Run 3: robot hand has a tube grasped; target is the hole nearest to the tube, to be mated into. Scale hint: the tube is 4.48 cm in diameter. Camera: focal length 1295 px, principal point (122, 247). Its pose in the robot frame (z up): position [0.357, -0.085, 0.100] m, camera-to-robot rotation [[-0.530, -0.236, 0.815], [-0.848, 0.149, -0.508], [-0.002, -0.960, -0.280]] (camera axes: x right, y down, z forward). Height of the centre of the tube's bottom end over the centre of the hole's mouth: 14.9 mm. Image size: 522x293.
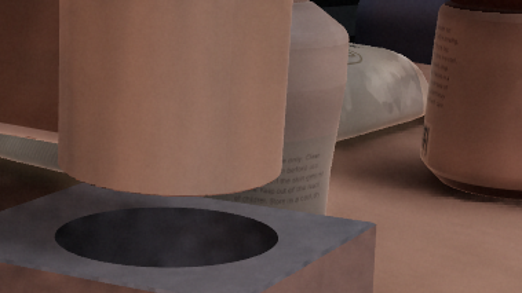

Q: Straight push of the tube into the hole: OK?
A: Not yet. Swing the tube's back end 3° to the far side, pivoting on its bottom. Shift the tube 1 mm left and 1 mm to the far side. Then slide it straight in.
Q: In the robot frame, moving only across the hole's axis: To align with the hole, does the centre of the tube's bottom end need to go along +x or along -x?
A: +x
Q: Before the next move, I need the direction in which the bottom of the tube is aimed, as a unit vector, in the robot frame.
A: [0.05, 0.00, -1.00]
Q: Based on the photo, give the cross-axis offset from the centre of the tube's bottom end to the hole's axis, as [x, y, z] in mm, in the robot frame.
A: [0.9, 0.1, 0.0]
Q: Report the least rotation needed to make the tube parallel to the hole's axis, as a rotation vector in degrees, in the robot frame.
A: [0, 3, 0]
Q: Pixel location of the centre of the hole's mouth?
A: (166, 234)
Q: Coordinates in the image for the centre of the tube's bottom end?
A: (169, 164)
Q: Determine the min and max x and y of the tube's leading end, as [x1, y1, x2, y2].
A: [58, 137, 280, 196]
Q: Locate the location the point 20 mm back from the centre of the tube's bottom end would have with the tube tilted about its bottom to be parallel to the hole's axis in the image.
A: (170, 65)
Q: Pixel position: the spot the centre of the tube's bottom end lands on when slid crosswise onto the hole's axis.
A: (166, 164)
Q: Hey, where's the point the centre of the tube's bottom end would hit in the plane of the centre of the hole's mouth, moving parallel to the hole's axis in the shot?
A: (168, 235)
